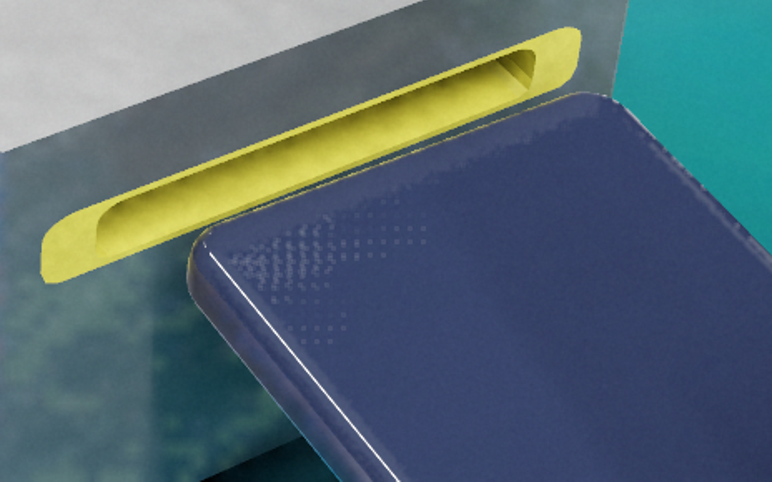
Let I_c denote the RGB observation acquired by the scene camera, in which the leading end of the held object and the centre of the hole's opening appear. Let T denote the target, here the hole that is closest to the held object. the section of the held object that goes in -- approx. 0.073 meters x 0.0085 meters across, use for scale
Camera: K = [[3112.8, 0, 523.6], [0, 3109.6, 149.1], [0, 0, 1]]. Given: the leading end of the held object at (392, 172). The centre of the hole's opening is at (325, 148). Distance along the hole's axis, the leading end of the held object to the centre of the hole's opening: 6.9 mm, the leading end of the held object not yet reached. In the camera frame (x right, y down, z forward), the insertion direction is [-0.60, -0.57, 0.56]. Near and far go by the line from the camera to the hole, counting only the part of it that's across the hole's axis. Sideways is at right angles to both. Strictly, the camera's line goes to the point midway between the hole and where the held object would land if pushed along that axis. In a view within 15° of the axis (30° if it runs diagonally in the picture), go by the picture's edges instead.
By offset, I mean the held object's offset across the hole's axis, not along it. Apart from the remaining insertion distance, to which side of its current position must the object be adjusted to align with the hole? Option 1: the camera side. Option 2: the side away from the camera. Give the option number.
1
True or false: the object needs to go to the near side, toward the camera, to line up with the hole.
True
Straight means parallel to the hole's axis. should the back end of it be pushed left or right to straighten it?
right
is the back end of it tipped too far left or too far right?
left
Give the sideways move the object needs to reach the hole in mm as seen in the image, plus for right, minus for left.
-4.4 mm
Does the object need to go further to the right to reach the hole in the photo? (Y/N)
N
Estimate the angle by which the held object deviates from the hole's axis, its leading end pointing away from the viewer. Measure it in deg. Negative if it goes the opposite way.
-1
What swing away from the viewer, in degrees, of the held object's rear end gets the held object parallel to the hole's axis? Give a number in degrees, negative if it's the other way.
-1
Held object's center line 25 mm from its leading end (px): (494, 285)
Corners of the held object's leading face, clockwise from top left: (187, 226), (589, 79), (579, 122), (183, 270)
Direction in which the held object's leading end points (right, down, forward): [-0.58, -0.61, 0.54]
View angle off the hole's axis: 53°
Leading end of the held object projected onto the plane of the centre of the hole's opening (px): (364, 144)
